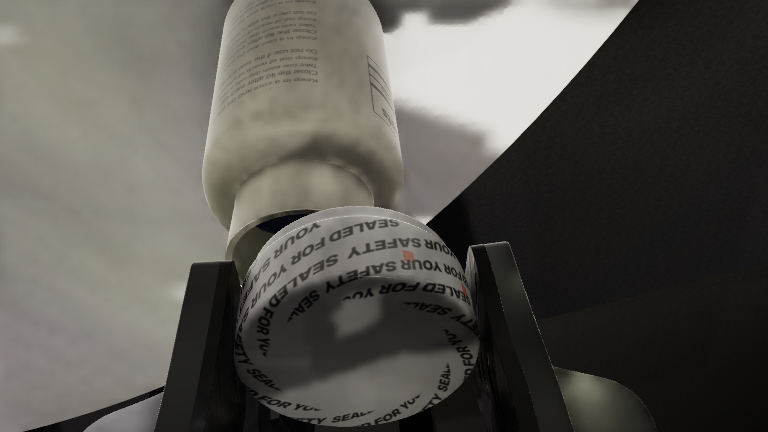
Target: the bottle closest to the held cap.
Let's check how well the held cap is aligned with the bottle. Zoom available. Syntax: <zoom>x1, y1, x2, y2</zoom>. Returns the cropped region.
<zoom>170, 22, 580, 432</zoom>
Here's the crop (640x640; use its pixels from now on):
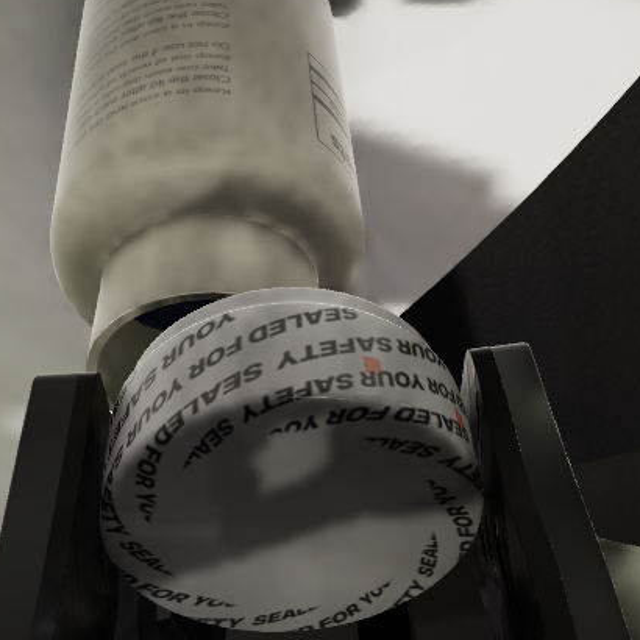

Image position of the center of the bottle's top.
[211, 374]

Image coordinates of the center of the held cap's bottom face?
[287, 408]

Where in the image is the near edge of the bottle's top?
[205, 292]

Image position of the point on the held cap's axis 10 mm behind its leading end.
[291, 474]

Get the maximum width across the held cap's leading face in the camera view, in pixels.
319

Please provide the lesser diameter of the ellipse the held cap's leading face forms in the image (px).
222

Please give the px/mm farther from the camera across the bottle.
4.5

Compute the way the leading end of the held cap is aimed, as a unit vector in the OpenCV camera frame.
[-0.09, -0.64, 0.76]

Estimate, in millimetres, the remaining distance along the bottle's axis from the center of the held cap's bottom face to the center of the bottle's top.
14.0 mm

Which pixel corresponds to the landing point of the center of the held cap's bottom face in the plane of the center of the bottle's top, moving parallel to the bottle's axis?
[281, 317]

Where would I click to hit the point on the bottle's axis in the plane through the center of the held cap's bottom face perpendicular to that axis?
[211, 464]

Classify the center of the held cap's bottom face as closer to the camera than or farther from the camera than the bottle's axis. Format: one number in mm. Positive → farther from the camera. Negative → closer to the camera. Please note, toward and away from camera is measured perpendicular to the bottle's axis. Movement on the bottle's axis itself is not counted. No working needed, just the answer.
-11.4

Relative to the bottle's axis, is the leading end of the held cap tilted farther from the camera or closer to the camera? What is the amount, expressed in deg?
9 deg farther
